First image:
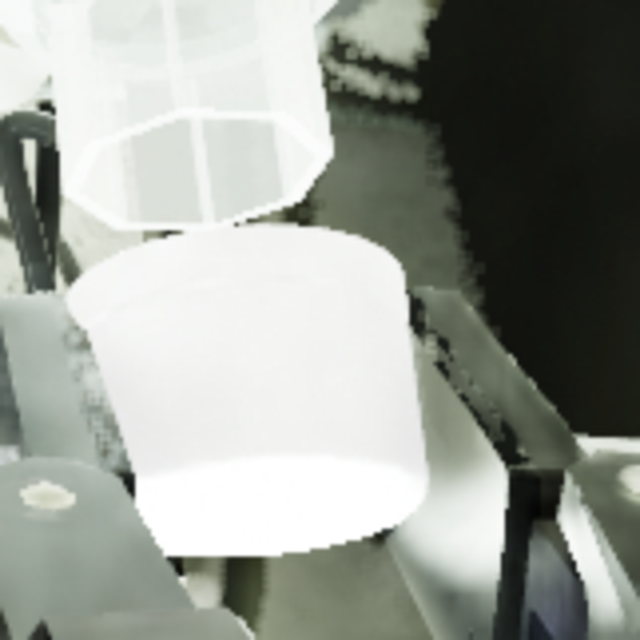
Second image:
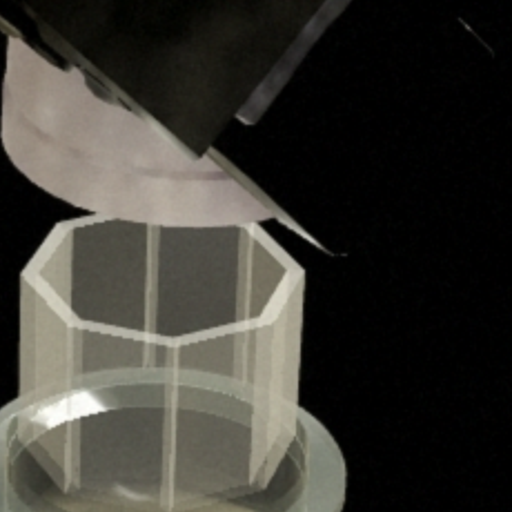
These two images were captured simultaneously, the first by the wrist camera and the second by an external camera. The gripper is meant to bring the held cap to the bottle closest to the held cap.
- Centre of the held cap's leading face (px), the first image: (231, 294)
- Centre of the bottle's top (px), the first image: (196, 174)
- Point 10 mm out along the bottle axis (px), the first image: (209, 276)
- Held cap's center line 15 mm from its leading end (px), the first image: (249, 459)
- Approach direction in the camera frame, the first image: [-0.05, -0.89, 0.46]
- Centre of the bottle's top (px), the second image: (163, 271)
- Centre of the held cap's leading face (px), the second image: (175, 141)
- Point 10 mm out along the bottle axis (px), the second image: (167, 167)
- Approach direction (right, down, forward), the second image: [-0.05, 0.86, 0.51]
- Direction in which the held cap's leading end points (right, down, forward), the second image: [-0.09, 0.86, 0.51]
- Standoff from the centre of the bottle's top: 11 mm
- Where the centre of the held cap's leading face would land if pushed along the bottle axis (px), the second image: (171, 253)
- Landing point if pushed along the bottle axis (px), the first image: (216, 185)
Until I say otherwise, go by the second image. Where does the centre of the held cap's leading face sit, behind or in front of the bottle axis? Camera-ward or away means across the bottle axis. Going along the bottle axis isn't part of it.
Behind
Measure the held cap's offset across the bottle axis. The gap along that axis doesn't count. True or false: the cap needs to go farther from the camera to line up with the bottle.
False
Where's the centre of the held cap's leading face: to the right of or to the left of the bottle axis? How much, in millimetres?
Right, 1 mm
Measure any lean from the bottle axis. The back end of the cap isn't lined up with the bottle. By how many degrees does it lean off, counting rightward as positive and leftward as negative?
+2°
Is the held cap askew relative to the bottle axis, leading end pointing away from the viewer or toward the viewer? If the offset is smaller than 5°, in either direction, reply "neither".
neither
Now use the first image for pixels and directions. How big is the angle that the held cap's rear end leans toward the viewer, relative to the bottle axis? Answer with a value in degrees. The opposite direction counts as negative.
-1
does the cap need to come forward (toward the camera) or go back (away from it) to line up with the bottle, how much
forward, 3 mm
